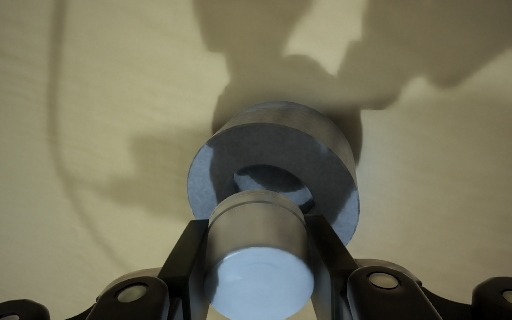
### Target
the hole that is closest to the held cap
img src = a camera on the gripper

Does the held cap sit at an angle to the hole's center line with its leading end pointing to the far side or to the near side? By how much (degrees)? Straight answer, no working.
5° to the far side
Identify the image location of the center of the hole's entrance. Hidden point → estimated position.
(266, 207)
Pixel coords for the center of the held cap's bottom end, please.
(257, 230)
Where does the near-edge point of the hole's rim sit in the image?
(281, 168)
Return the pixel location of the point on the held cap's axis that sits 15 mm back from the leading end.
(258, 265)
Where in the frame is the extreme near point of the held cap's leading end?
(271, 190)
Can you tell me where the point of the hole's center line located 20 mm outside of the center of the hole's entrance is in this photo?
(252, 243)
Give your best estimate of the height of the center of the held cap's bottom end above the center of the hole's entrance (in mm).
13.2
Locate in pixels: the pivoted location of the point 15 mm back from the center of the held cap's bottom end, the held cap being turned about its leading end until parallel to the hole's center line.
(244, 264)
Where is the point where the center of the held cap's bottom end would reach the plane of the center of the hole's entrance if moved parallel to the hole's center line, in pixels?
(265, 207)
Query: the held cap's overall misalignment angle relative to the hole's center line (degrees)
16
